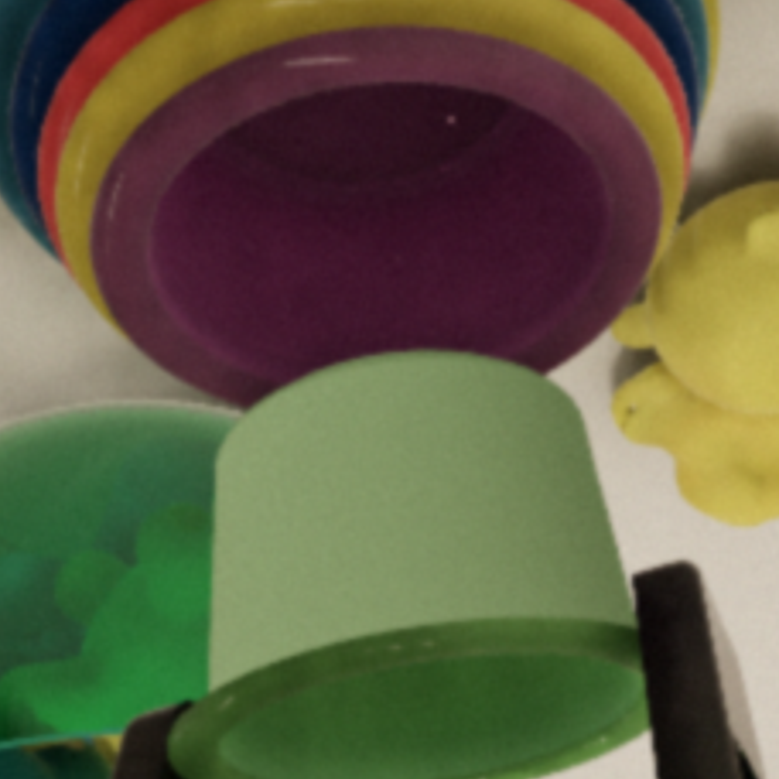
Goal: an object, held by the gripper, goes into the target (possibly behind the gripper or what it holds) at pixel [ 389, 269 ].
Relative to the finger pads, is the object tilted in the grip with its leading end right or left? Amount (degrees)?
0 degrees
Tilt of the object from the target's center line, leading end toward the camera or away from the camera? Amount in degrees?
toward, 4 degrees
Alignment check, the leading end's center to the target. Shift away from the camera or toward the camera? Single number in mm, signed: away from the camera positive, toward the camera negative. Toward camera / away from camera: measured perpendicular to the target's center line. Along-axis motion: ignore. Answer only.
-30.1
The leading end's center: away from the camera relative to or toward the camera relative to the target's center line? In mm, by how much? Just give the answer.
away, 30.1 mm
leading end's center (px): [402, 440]
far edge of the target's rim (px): [406, 404]
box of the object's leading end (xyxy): [224, 341, 573, 520]
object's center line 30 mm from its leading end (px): [430, 677]
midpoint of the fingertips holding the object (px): [433, 660]
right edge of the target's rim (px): [621, 241]
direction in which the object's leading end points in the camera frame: [-0.16, -0.81, 0.56]
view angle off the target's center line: 49 degrees
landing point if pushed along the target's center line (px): [401, 429]
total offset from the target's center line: 30.1 mm
